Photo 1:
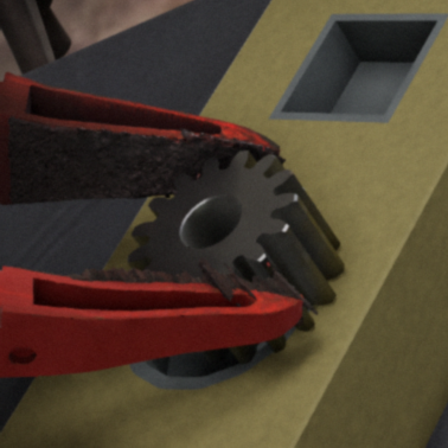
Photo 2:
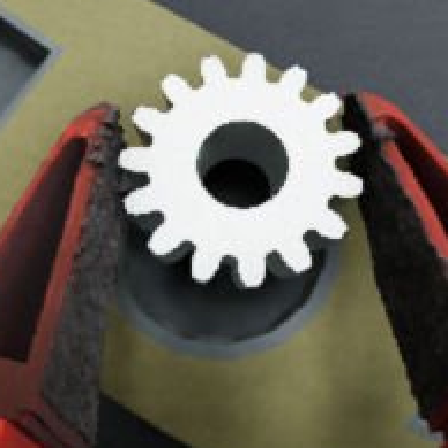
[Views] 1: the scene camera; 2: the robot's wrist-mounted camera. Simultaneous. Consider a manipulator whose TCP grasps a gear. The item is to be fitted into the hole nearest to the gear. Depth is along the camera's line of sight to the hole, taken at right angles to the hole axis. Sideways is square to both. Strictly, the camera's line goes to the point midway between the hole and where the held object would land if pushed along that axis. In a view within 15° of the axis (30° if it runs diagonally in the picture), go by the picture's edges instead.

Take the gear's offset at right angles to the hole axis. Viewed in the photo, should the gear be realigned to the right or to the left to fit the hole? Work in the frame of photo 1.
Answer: Left
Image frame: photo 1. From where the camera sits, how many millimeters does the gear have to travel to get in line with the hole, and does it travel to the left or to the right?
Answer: 8.5 mm, to the left
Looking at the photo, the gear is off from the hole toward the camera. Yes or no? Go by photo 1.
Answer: Yes
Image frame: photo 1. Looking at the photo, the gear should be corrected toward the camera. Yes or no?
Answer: No
